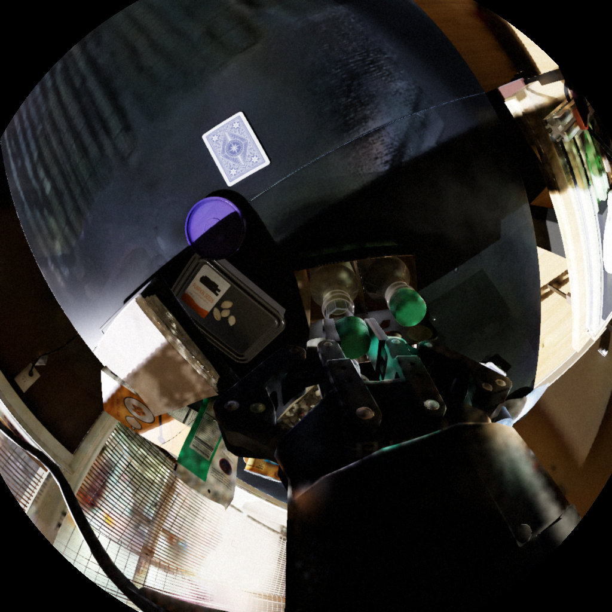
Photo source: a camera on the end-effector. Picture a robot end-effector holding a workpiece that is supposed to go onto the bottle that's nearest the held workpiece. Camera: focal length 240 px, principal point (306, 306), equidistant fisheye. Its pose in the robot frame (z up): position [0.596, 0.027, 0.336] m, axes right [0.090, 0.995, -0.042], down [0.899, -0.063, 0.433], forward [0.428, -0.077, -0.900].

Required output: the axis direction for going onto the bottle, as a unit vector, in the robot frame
[0.00, 0.00, -1.00]

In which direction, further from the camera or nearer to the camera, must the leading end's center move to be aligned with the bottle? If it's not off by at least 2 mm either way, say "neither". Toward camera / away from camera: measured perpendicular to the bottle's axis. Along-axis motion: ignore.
nearer

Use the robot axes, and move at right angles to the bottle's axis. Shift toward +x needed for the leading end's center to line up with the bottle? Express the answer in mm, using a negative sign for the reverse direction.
-5.7

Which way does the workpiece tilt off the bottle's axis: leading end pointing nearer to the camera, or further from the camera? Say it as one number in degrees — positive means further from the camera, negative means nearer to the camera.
-9.1
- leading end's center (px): (349, 330)
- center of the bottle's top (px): (340, 320)
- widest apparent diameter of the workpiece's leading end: 35 px
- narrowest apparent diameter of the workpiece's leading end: 26 px
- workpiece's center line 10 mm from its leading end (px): (351, 339)
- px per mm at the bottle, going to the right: 1.4
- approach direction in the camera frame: [0.04, -0.43, 0.90]
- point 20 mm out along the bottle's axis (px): (342, 335)
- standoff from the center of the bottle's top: 4.7 mm
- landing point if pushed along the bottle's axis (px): (348, 326)
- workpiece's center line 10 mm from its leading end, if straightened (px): (350, 337)
